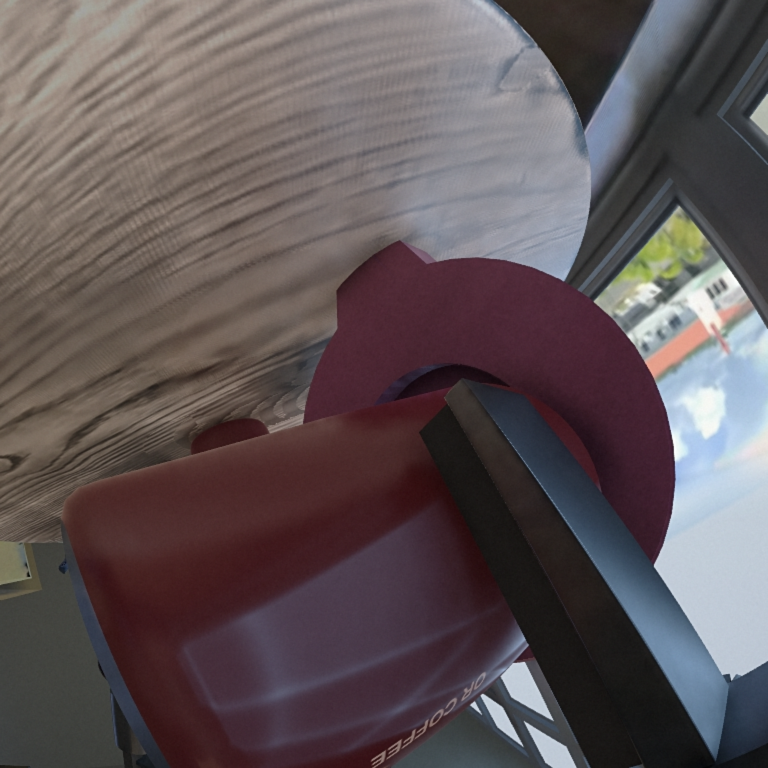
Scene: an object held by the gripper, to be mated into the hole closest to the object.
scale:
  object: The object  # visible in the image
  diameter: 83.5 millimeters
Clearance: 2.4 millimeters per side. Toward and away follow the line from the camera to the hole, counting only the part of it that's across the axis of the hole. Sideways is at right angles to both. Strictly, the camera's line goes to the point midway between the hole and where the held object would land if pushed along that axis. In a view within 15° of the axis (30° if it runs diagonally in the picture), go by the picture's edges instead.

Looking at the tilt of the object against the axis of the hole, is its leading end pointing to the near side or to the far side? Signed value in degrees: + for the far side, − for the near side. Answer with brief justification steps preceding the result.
Leading end at [477, 509]
50 mm back along its center line: [383, 567]
If it were straight, that would be at [383, 565]
The difference has a component of 1.5 px to the far side
At about 3.0 px/mm, that's 1.5 / 3.0 = 0.5 mm
Its tail end leans asin(0.5 / 50) = 1° that way, so its leading end points to the near side
Final answer: -1

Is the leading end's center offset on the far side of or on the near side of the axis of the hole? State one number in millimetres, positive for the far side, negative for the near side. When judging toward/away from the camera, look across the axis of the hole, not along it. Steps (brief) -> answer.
Leading end at [477, 509], hole at [444, 479]
Gap along the axis ≈ 13.5 mm
Pushed straight in, it lands at [493, 498]
Its miss has a component of 34.9 px to the near side
Scale that way ≈ 2.33 px/mm
Offset = 34.9 / 2.33 = 15.0 mm
Final answer: -15.0

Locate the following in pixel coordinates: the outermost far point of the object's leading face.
[393, 546]

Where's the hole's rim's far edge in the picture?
[370, 517]

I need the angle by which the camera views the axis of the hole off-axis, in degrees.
33

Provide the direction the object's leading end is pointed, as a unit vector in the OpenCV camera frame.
[0.62, -0.03, 0.78]
